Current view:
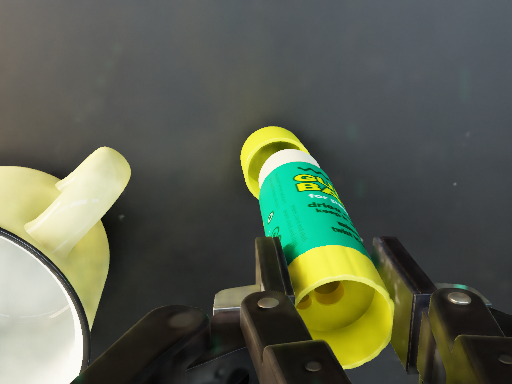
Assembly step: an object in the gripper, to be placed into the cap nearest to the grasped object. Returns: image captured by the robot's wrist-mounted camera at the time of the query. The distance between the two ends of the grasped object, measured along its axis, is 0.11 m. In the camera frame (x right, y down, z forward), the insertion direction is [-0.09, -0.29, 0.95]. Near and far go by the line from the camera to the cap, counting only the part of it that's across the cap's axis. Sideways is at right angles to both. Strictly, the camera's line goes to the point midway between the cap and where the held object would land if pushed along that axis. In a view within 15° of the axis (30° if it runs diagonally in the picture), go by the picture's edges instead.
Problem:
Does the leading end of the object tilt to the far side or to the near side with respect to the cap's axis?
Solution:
Near side
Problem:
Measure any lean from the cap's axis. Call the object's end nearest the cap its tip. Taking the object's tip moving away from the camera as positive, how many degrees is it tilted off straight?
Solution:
-4°
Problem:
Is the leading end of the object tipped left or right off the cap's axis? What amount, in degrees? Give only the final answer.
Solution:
Right, 3°
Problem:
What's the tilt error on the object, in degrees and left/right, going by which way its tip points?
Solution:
3° right
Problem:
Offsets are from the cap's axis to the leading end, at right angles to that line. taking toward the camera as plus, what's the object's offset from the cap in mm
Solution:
-2.8 mm
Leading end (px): [288, 175]
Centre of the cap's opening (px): [279, 172]
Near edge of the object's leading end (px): [276, 151]
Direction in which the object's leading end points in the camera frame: [-0.07, -0.38, 0.92]
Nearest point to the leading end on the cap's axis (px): [279, 173]
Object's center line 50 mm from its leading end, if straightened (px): [309, 213]
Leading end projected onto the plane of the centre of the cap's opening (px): [288, 174]
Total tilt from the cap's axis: 5°
